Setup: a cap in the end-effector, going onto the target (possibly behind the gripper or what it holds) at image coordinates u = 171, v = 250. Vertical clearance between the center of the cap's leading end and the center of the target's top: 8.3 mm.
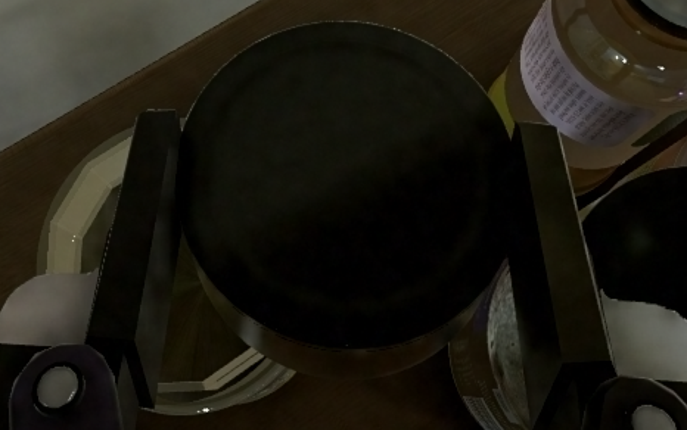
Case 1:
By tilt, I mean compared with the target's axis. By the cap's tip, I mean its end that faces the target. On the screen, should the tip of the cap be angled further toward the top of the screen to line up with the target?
Yes

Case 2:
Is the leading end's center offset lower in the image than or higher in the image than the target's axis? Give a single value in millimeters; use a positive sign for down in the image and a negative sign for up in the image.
-5.1

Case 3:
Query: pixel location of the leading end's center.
(341, 213)

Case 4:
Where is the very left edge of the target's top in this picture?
(43, 251)

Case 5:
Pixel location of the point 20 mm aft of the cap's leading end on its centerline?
(344, 167)

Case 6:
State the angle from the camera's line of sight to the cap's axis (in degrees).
20°

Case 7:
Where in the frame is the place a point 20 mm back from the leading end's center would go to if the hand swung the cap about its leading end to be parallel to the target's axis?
(343, 189)

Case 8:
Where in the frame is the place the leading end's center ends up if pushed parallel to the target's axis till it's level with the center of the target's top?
(340, 220)

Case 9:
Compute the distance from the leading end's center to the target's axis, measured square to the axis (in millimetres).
32.0 mm

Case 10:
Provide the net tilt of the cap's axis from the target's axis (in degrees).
10°
